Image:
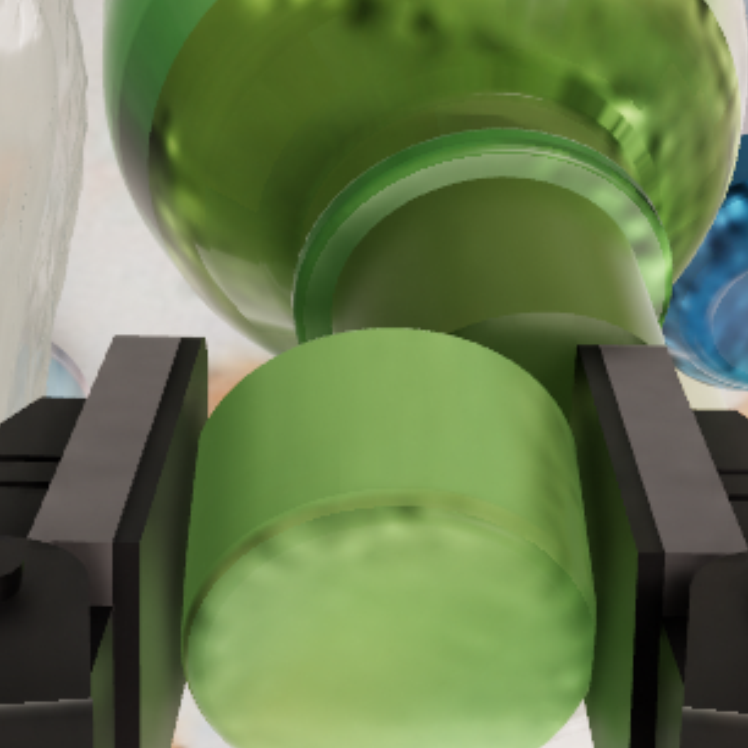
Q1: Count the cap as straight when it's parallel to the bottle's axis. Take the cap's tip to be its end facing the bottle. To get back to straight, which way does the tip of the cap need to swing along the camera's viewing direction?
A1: Toward the camera
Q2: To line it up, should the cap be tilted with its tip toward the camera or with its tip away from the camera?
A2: Tilt it 2.1° with its tip toward the camera.
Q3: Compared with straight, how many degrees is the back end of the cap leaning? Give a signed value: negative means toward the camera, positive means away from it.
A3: -2.1°
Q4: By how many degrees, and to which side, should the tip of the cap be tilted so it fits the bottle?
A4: 4.9° to the left
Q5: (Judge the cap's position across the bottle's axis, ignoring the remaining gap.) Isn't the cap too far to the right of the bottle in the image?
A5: No
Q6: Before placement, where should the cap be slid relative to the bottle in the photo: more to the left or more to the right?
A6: It should be slid more to the right.
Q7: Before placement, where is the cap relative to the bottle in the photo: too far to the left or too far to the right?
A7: It's too far to the left.
